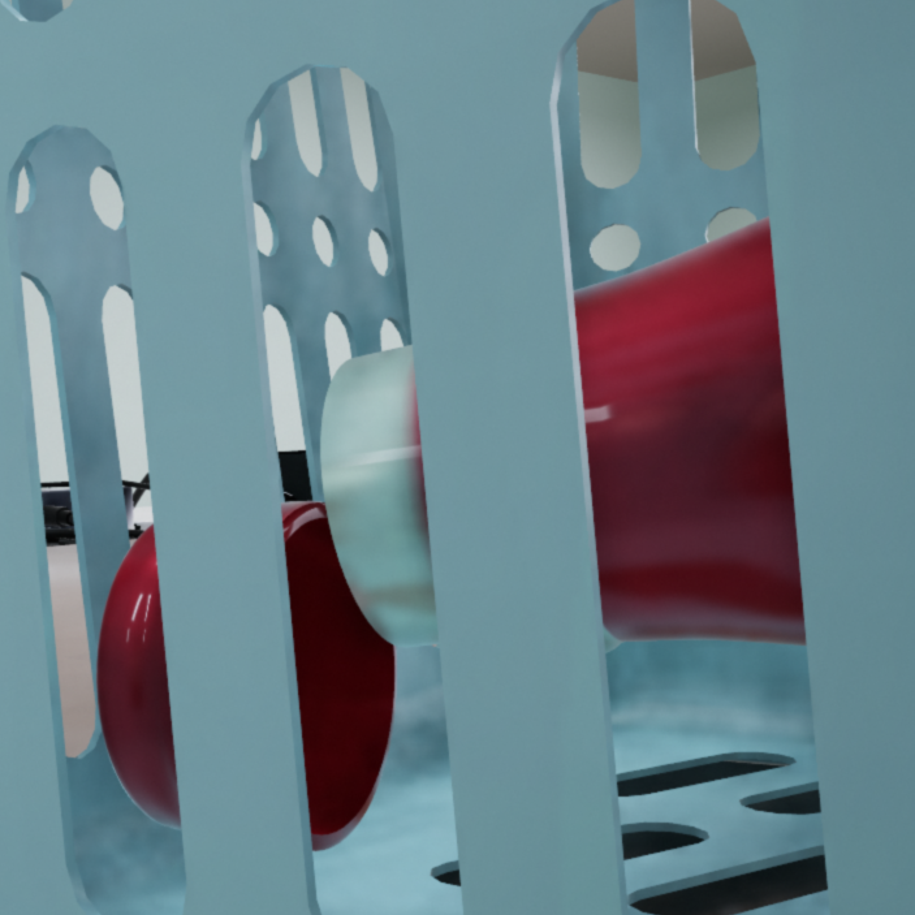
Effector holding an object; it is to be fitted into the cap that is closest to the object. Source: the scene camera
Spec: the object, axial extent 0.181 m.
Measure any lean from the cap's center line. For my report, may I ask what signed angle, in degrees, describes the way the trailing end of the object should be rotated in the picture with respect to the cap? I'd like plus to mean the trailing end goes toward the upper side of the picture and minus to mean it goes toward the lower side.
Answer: -7°
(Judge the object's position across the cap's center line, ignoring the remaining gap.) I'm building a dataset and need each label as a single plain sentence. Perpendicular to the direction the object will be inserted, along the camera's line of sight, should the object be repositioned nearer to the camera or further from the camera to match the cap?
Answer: It should be repositioned nearer to the camera.
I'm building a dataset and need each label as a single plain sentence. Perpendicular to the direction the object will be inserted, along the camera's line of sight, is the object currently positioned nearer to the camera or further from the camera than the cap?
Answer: It is positioned further from the camera.
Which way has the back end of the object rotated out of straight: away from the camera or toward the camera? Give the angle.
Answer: Away from the camera, 2°
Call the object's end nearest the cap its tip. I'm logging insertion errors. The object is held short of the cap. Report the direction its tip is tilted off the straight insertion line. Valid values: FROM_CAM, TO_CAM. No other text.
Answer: TO_CAM
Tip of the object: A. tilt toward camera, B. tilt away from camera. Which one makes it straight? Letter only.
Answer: B
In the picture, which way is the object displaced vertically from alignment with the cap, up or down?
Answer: Up
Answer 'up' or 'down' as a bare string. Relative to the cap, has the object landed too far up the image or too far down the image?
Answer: up
